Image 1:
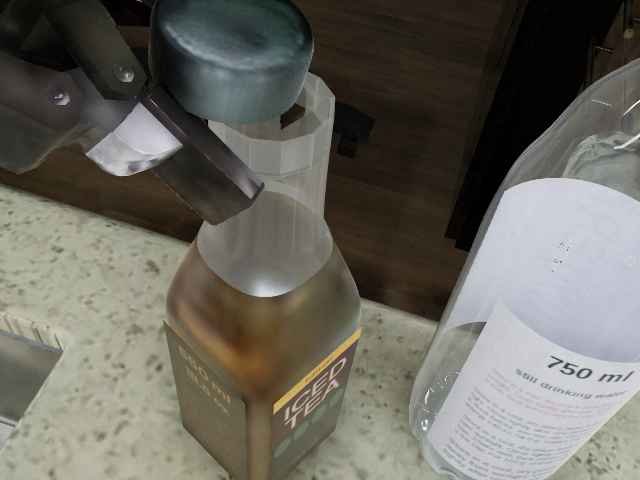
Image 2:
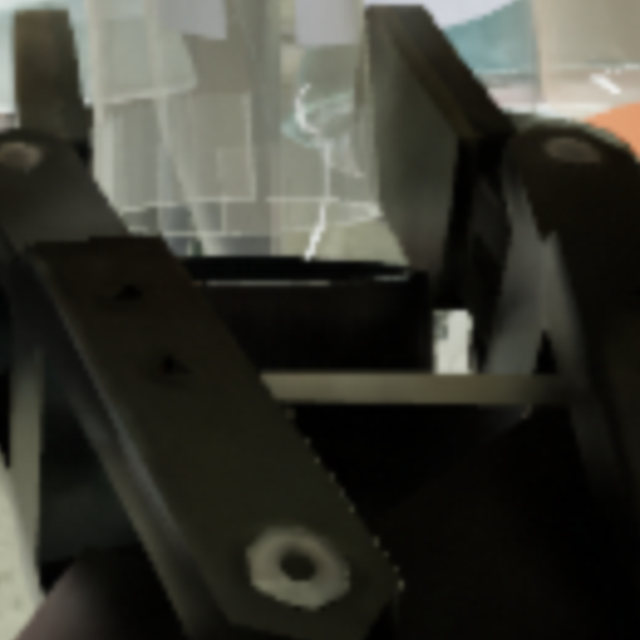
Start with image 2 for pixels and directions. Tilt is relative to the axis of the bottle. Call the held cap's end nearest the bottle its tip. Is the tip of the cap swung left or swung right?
It's swung right.
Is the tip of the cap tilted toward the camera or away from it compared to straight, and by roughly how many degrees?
Toward the camera, 10°
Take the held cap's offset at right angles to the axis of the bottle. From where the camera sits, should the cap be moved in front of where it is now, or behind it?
behind
